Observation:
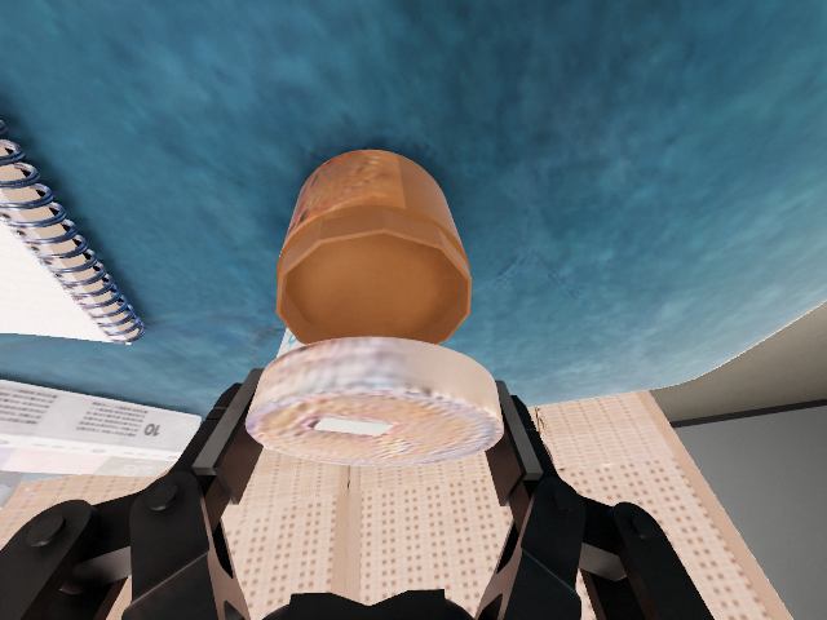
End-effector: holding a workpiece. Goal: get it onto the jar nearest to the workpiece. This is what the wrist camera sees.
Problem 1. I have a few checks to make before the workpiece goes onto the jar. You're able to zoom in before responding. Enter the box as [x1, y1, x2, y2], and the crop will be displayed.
[200, 130, 580, 510]
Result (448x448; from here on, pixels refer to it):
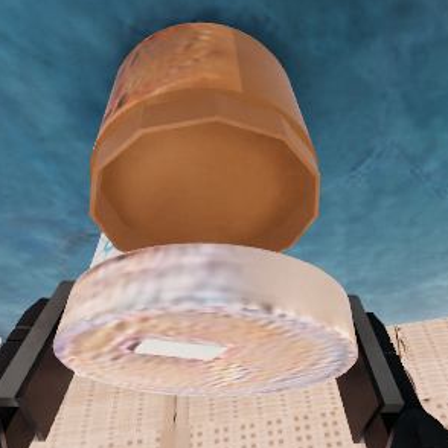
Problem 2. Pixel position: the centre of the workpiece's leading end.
[214, 317]
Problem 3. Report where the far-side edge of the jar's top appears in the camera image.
[212, 273]
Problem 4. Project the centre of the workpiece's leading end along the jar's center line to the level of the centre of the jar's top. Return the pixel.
[211, 243]
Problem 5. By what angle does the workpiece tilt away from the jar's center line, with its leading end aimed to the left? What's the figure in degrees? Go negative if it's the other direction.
-6
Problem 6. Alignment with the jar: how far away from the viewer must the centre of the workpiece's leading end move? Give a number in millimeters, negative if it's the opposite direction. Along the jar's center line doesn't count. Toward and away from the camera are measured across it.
-16.1
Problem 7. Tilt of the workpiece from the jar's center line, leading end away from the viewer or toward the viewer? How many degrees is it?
1° toward
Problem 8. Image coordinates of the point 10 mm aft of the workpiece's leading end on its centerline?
[212, 349]
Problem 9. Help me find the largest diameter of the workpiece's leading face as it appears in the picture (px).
277
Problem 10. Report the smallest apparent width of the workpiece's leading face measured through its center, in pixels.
115
